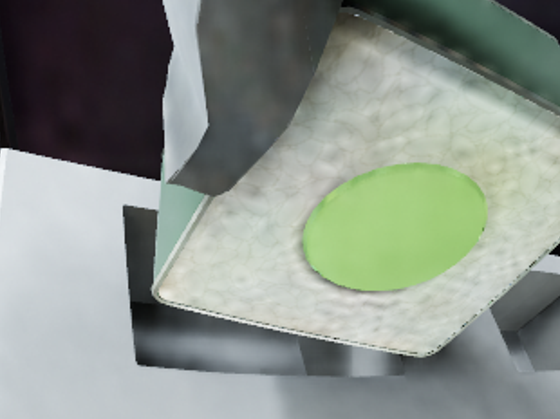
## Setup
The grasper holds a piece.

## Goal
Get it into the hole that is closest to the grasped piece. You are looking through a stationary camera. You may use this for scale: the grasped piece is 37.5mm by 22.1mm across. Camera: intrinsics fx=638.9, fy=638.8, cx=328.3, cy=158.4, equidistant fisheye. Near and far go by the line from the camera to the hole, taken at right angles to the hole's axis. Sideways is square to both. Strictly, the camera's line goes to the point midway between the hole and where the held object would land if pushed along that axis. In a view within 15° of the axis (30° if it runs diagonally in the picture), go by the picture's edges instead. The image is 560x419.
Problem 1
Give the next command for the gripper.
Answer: Turn the piece 9° counterclockwise, as seen from its tail end. Shift the piece 0.8 mm to the far side. Then guide it straight in.

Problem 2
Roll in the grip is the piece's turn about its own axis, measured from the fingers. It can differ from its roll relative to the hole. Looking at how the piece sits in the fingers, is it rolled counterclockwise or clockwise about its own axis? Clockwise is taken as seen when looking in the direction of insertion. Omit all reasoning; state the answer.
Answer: Clockwise

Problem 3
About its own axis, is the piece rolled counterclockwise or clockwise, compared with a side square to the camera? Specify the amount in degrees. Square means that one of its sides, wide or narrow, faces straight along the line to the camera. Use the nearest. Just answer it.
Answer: 34° counterclockwise
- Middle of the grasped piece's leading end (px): (293, 263)
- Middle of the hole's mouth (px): (268, 295)
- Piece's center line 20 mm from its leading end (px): (381, 153)
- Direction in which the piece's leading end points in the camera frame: [-0.51, 0.68, 0.53]
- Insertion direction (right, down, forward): [-0.52, 0.67, 0.53]
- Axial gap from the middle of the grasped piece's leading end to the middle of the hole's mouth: 8.0 mm
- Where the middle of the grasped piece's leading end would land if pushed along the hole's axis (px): (264, 297)
